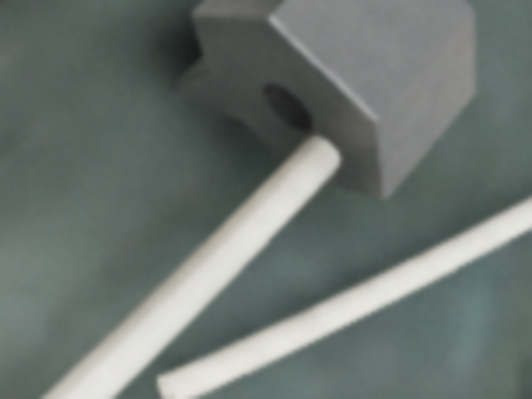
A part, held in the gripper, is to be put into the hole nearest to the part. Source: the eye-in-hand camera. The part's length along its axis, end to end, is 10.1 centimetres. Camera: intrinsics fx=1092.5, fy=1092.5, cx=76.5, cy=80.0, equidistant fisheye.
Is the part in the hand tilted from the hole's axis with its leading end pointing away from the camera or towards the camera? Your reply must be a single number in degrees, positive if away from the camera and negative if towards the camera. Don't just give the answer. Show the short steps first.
If it were straight, the part would be seen about 67° from end-on
It's seen about 56° from end-on
Its back end leans 67 - 56 = 11° towards the camera, so its leading end points away from the camera
Answer: +11
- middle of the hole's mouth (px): (287,107)
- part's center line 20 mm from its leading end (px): (224,253)
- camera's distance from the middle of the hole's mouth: 14.1 cm
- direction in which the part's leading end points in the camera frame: [0.69, -0.56, 0.46]
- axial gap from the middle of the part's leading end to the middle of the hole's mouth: 1.4 mm
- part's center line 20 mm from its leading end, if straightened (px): (218,264)
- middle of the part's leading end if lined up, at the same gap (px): (280,115)
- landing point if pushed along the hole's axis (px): (330,145)
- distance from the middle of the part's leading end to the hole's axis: 7.3 mm
